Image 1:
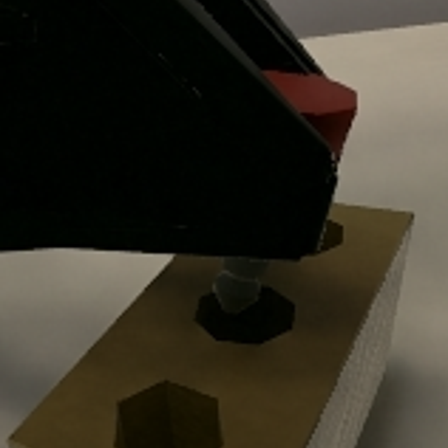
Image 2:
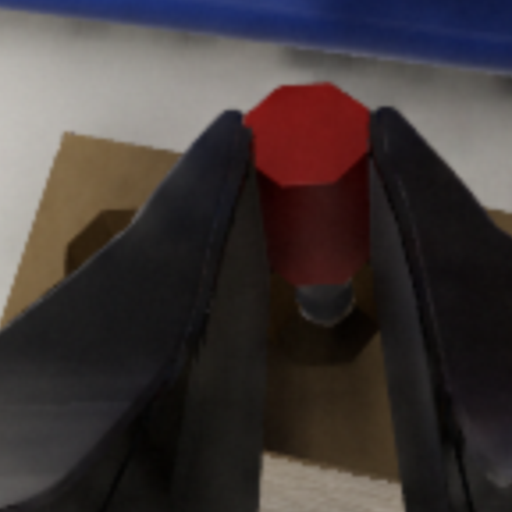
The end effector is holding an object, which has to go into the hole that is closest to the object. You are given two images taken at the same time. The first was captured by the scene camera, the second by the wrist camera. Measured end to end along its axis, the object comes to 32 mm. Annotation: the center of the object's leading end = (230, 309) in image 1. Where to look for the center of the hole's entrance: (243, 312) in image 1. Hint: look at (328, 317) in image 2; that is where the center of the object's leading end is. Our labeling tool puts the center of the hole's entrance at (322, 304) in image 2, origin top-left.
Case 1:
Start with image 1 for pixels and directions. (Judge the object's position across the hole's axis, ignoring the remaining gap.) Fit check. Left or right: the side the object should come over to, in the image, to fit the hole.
Right
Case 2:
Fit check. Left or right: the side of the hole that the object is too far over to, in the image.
Left
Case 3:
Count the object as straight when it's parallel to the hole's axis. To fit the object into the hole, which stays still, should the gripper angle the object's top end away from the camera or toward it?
Angle the top end 2 degrees away from the camera.
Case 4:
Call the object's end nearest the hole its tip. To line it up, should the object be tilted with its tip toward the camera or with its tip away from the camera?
Tilt it 2° with its tip toward the camera.
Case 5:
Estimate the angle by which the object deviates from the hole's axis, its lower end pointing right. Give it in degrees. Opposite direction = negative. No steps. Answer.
-13
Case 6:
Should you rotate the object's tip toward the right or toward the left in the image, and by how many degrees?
Toward the right, 13°
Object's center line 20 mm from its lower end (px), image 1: (267, 185)
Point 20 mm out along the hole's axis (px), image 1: (242, 185)
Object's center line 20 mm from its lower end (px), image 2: (314, 205)
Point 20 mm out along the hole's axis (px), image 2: (310, 235)
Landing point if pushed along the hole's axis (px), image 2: (328, 319)
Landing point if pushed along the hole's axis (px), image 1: (230, 313)
